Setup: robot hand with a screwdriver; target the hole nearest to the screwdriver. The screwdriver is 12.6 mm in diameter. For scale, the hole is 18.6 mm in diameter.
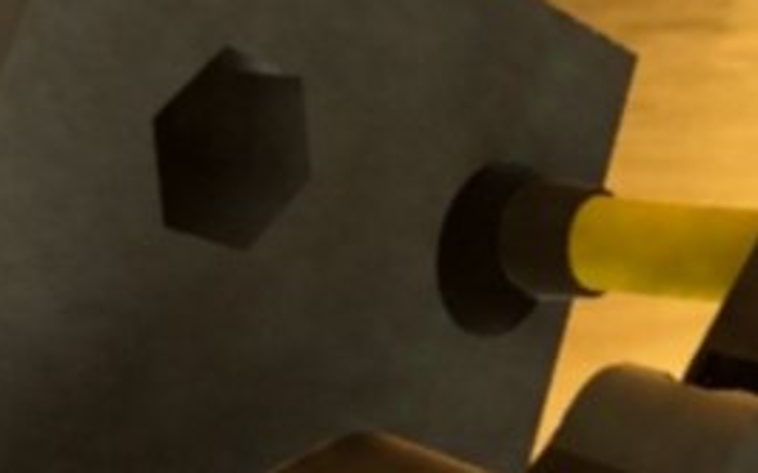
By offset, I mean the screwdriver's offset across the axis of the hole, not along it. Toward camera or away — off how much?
4.2 mm away from the camera.
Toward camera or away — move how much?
4.2 mm toward the camera.
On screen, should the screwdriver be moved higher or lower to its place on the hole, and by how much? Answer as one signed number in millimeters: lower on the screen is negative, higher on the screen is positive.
-1.9 mm
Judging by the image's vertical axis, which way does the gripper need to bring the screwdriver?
Down
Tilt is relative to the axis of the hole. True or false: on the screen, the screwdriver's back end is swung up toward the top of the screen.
True
